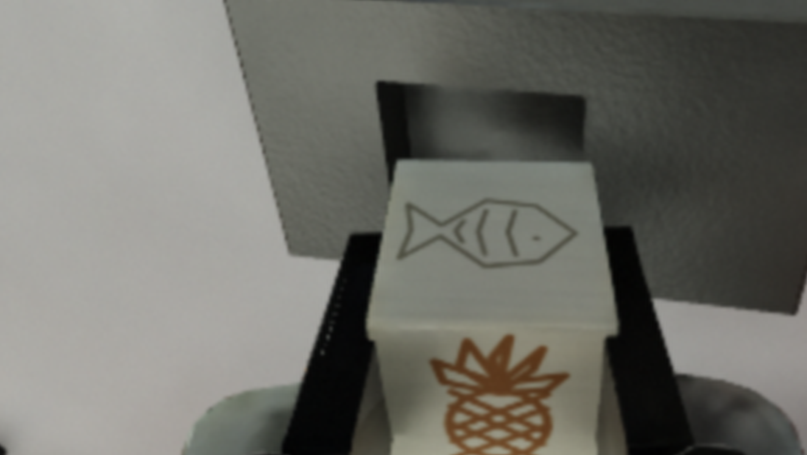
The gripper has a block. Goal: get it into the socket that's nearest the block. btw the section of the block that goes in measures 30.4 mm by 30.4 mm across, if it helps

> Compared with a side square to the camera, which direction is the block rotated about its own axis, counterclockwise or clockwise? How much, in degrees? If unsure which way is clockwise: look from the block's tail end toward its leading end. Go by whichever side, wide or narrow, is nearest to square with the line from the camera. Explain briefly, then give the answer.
Across its leading end, its midline runs from [400, 229] to [585, 232]
Square to the camera, that would run from [400, 229] to [585, 231]
So it's rolled about 0°
Final answer: 0°

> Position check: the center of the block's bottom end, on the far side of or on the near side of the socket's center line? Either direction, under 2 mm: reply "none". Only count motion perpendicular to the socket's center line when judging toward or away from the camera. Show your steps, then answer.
Leading end at [493, 230], socket at [481, 171]
Gap along the axis ≈ 9.4 mm
Pushed straight in, it lands at [502, 192]
Its miss has a component of 15.3 px to the far side
Scale that way ≈ 4.29 px/mm
Offset = 15.3 / 4.29 = 3.6 mm
Final answer: far side

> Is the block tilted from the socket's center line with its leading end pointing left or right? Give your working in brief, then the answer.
Leading end at [493, 230]
30 mm back along its center line: [491, 397]
If it were straight, that would be at [452, 395]
The difference has a component of 37.9 px right
At about 7.75 px/mm, that's 37.9 / 7.75 = 4.9 mm
Its tail end leans asin(4.9 / 30) = 9° that way, so its leading end points left
Final answer: left

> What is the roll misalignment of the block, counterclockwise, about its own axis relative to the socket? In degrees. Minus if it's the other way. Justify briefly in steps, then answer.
Across its leading end, its midline runs from [400, 229] to [585, 232]
Matched to the socket, that would run from [401, 232] to [585, 229]
So it's rolled about 2° clockwise
Final answer: -2

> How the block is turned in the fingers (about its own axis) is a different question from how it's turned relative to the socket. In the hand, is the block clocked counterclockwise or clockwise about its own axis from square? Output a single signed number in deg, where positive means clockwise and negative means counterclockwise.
1

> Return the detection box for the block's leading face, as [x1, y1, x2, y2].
[395, 157, 593, 294]

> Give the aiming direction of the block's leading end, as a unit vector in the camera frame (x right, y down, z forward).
[0.01, -0.54, 0.84]
